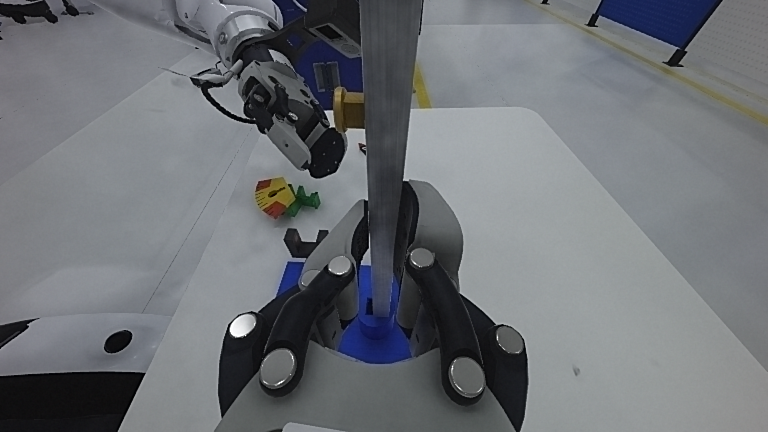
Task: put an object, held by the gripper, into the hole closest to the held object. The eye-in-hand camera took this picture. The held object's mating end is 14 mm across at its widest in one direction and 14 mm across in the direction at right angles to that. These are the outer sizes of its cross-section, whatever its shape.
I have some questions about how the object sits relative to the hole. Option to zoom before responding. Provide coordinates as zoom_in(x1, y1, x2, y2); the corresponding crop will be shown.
zoom_in(330, 250, 430, 350)
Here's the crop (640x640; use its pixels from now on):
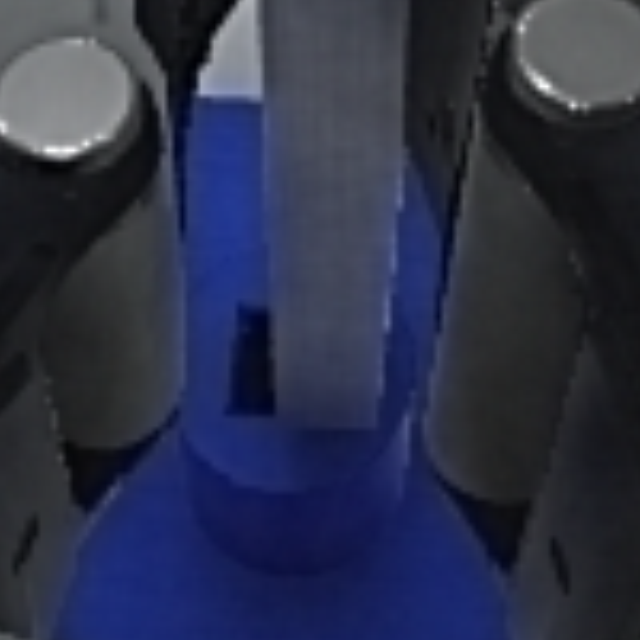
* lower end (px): [328, 378]
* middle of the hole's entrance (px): [288, 362]
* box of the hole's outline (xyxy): [230, 307, 345, 418]
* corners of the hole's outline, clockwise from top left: [241, 307], [345, 313], [339, 418], [230, 412]
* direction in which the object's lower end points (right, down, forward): [-0.02, 0.63, 0.78]
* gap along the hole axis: 0.9 mm

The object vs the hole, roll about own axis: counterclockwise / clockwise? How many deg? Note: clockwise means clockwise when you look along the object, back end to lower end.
counterclockwise, 1°

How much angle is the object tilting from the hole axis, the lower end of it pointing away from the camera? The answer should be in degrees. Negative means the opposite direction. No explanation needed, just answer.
2

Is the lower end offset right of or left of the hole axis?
right

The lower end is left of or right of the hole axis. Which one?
right

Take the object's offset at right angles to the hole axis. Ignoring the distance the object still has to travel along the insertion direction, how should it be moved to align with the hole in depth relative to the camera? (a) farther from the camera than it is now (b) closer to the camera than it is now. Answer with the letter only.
a

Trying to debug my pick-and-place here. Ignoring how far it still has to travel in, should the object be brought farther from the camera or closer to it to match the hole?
Farther
